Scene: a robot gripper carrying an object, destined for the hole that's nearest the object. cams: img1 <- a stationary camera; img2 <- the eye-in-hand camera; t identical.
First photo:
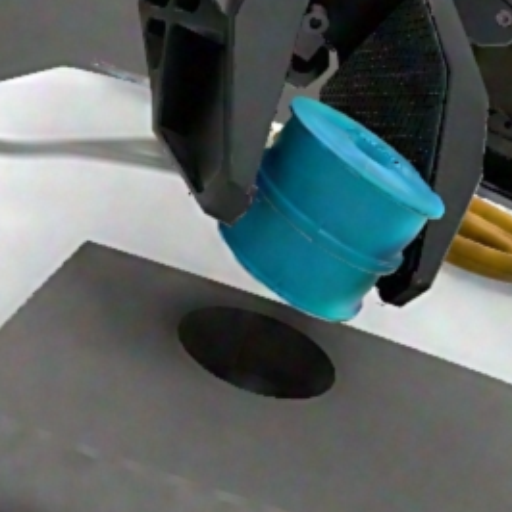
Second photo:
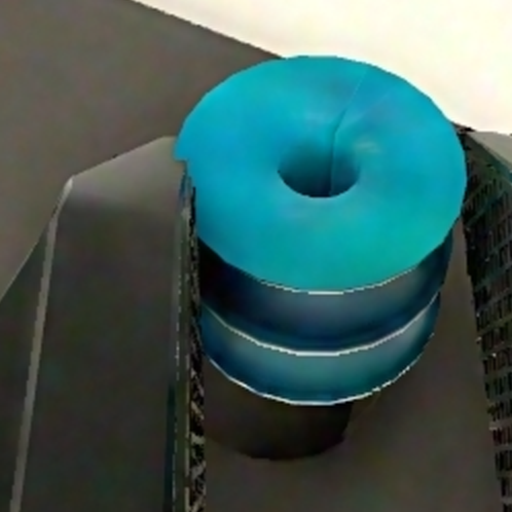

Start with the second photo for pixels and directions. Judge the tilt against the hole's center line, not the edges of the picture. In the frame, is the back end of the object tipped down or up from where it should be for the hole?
up

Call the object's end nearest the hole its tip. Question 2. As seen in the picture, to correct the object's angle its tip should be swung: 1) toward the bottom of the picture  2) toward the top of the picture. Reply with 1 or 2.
2

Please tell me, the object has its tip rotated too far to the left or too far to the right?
Too far to the right.

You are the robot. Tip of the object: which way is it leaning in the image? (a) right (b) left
a

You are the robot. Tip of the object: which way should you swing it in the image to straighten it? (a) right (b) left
b
